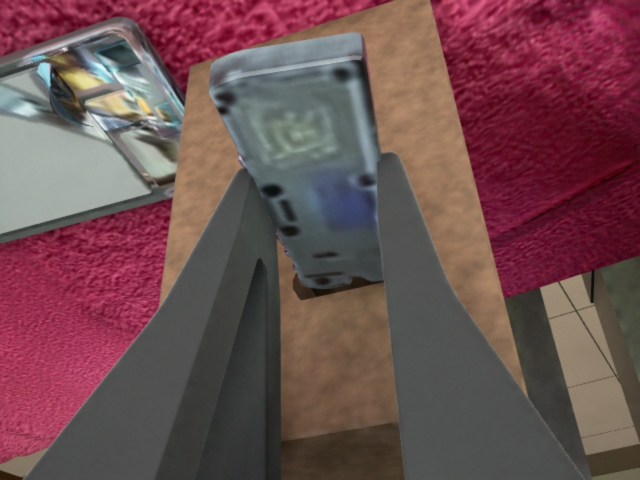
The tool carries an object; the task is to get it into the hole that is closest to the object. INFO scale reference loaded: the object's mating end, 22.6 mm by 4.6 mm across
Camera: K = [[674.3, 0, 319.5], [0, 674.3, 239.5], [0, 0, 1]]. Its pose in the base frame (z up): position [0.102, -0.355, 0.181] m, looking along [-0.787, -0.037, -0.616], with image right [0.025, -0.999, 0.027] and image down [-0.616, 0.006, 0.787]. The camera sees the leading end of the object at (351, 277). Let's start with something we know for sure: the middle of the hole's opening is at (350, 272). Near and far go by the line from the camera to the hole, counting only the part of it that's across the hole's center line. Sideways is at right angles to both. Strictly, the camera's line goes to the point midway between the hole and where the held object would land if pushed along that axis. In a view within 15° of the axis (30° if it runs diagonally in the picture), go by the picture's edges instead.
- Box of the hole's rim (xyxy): [292, 242, 413, 302]
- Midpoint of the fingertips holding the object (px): (322, 180)
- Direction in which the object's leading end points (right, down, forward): [0.19, 0.49, 0.85]

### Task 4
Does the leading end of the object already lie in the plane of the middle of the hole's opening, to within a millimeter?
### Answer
Yes
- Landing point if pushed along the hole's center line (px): (352, 279)
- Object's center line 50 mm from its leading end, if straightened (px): (261, 110)

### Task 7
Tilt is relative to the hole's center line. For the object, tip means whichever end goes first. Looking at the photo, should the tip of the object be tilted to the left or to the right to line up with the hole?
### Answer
To the right.

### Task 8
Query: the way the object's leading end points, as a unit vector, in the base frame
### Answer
[-0.97, -0.21, -0.13]

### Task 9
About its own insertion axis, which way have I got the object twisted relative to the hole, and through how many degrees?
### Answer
Clockwise, through 3 degrees.

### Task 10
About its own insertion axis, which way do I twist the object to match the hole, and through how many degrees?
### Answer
Counterclockwise, through 3 degrees.

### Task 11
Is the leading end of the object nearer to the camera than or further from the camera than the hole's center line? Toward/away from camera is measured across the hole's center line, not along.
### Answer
Nearer

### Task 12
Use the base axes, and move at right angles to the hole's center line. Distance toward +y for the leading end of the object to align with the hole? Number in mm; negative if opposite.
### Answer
0.2

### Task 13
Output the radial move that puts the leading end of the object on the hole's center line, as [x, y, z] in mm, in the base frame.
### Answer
[-0.1, 0.2, -2.0]

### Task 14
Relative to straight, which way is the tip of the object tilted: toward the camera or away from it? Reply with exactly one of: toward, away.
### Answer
away

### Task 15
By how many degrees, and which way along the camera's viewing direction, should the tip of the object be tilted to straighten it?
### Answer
10° toward the camera
